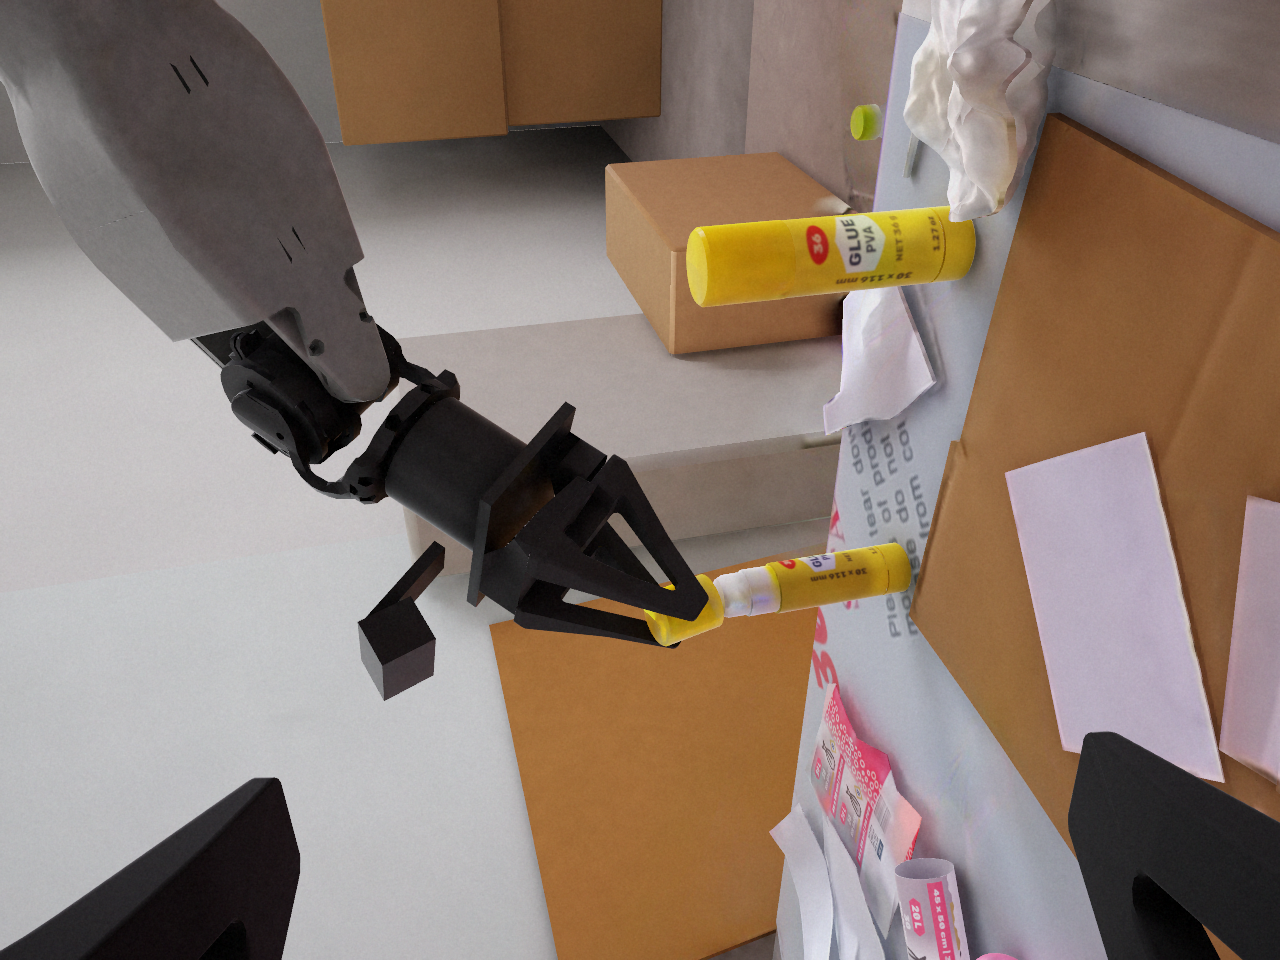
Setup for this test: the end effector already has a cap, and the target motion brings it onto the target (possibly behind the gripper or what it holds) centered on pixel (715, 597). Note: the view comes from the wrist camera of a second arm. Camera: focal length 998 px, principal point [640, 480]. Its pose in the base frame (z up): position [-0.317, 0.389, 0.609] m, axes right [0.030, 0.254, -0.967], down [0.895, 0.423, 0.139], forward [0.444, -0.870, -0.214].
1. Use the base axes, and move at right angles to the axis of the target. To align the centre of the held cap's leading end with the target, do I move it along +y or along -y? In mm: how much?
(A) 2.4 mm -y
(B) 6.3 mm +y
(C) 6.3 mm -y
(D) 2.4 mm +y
C
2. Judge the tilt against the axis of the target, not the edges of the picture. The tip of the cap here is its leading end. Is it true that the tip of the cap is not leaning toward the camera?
Yes
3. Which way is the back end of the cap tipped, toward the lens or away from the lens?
Toward the lens
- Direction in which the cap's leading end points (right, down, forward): [0.89, -0.27, 0.37]
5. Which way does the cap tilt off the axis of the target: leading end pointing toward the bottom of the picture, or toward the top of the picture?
Up
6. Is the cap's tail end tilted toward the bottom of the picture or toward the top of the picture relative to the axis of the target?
Down
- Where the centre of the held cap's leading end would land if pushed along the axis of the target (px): [720, 598]
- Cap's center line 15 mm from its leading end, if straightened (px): [679, 605]
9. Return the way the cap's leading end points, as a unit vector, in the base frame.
[-0.05, -0.21, -0.98]
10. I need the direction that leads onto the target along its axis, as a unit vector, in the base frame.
[0.00, 0.00, -1.00]
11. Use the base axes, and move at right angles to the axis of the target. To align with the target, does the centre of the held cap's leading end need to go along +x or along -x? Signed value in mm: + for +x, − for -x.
3.6
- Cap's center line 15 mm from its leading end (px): [681, 610]
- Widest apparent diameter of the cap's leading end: 55 px
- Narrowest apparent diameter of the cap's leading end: 22 px
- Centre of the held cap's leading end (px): [709, 600]
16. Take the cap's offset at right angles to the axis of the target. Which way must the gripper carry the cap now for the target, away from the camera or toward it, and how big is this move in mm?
Away from the camera, 7.3 mm.
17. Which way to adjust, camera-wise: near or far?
Far.
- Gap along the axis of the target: 5.3 mm
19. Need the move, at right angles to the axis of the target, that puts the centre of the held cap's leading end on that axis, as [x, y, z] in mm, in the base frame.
[3.6, -6.3, 0.0]
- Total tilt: 13°
